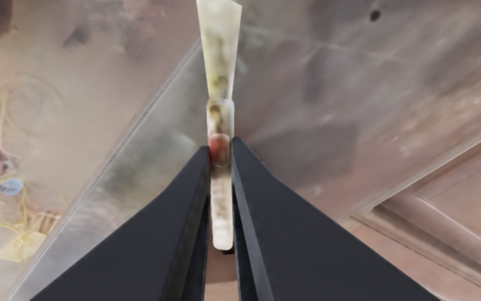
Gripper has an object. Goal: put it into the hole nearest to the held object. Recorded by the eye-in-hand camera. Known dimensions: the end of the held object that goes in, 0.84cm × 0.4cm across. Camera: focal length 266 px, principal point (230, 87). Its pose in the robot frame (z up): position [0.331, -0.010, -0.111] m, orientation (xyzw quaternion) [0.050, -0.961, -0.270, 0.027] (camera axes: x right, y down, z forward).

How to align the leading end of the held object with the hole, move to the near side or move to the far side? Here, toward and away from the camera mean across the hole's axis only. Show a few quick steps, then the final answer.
Leading end at (223, 246), hole at (231, 248)
Gap along the axis ≈ 19.3 mm
Pushed straight in, it lands at (229, 268)
Its miss has a component of 18.0 px to the near side
Scale that way ≈ 2.15 px/mm
Offset = 18.0 / 2.15 = 8.4 mm
=> Far side

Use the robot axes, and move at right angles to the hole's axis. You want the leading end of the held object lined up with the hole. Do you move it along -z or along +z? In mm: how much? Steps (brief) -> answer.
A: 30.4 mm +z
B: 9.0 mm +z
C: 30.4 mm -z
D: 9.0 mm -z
Move right ≈ 3.5 mm, along [-0.94, -0.23, -0.24]
Move to the far side ≈ 8.4 mm, along [0.23, 0.06, -0.97]
z: 3.5 × -0.24 + 8.4 × -0.97 = -9.0 mm
=> D

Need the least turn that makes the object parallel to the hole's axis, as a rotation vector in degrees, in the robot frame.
[-3, -1, 8]

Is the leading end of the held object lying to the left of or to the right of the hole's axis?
Left

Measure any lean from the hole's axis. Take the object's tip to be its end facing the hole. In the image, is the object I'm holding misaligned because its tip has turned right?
No

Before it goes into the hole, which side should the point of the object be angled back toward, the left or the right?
It should be angled back toward the right.

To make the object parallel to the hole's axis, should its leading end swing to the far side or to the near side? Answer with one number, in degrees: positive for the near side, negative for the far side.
-1

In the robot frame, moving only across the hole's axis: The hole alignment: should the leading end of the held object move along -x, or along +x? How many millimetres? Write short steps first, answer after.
Move right ≈ 3.5 mm, along [-0.94, -0.23, -0.24]
Move to the far side ≈ 8.4 mm, along [0.23, 0.06, -0.97]
x: 3.5 × -0.94 + 8.4 × 0.23 = -1.4 mm
=> -x, 1.4 mm

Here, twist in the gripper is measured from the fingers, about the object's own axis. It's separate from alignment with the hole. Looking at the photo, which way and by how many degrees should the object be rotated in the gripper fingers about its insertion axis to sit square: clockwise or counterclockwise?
counterclockwise, 8°

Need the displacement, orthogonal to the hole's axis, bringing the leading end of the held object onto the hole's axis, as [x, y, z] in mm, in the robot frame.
[-1.3, -0.3, -9.0]

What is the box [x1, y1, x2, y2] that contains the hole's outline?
[221, 241, 241, 254]

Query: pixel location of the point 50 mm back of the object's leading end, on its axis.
(221, 160)

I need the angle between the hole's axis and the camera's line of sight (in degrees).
28°

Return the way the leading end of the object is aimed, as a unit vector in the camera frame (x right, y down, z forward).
[0.00, 0.88, 0.48]

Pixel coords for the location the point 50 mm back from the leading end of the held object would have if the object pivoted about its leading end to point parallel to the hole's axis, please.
(201, 167)
